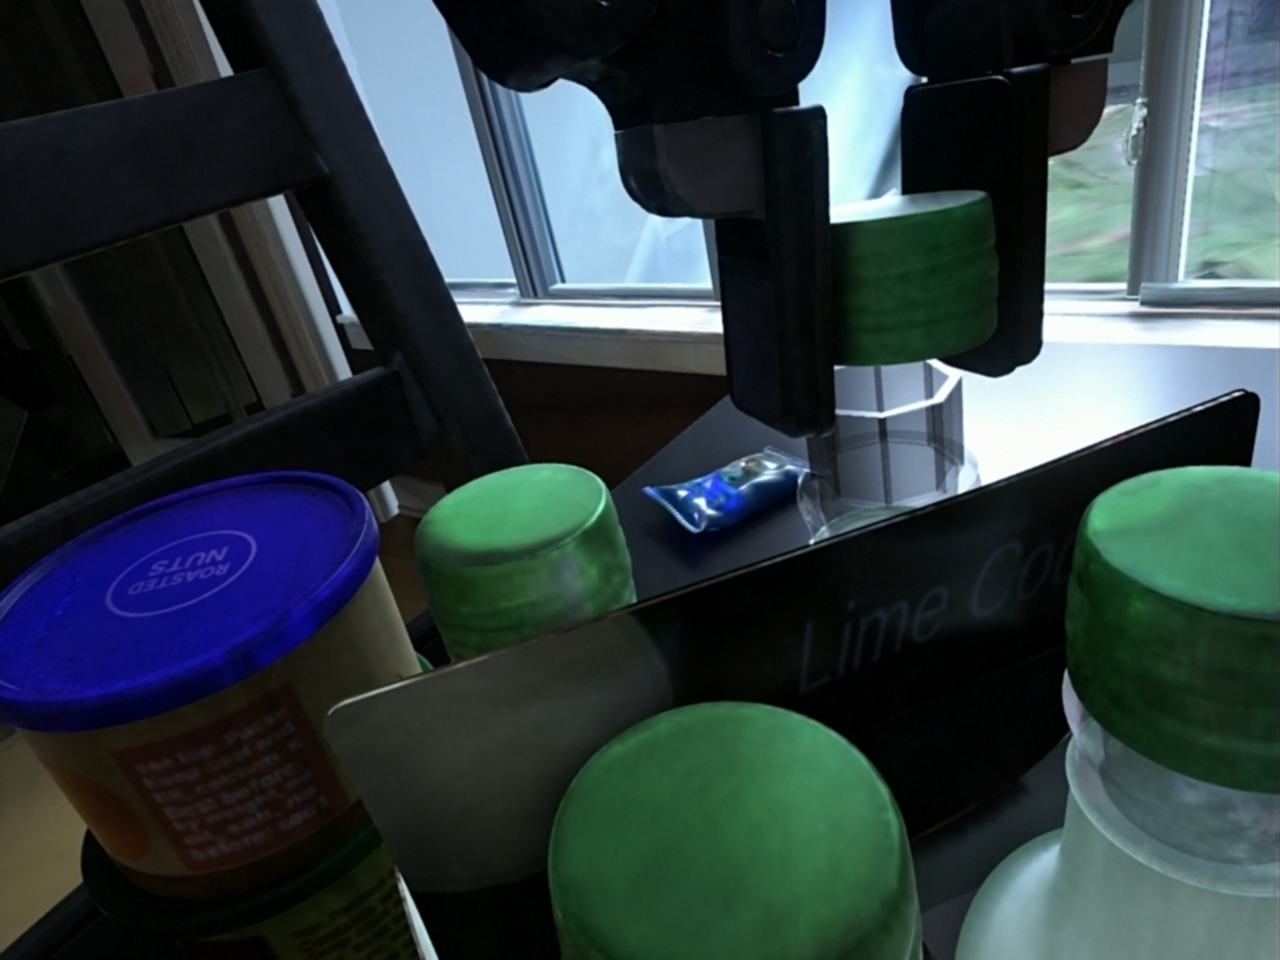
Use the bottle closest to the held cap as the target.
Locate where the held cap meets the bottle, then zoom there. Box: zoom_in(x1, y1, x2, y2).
zoom_in(640, 120, 1030, 510)
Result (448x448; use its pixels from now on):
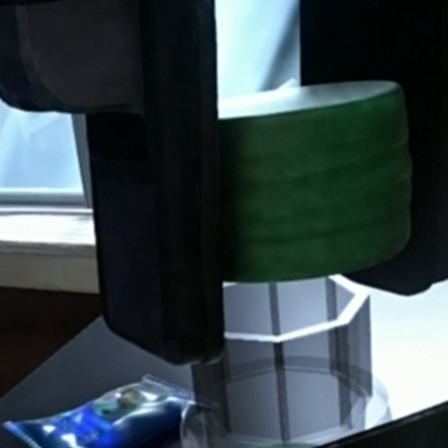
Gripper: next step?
Tilt the held cap's back end 6.5 degrees nearer to the camera, pivoting on its lower end. Move the held cap 2 mm to the left. Then guide it straight on.
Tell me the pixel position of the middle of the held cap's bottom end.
[290, 254]
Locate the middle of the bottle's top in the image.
[274, 302]
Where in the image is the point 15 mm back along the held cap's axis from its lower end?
[282, 122]
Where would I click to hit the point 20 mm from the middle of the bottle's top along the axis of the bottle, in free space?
[262, 135]
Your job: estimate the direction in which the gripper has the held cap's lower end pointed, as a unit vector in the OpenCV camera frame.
[0.17, 0.92, 0.36]
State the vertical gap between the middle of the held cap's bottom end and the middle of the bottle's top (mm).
6 mm
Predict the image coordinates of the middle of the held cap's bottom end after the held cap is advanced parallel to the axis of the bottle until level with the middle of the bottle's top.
[293, 299]
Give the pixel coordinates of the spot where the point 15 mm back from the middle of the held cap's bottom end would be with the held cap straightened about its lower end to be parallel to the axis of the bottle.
[282, 125]
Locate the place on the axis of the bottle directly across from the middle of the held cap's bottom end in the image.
[271, 258]
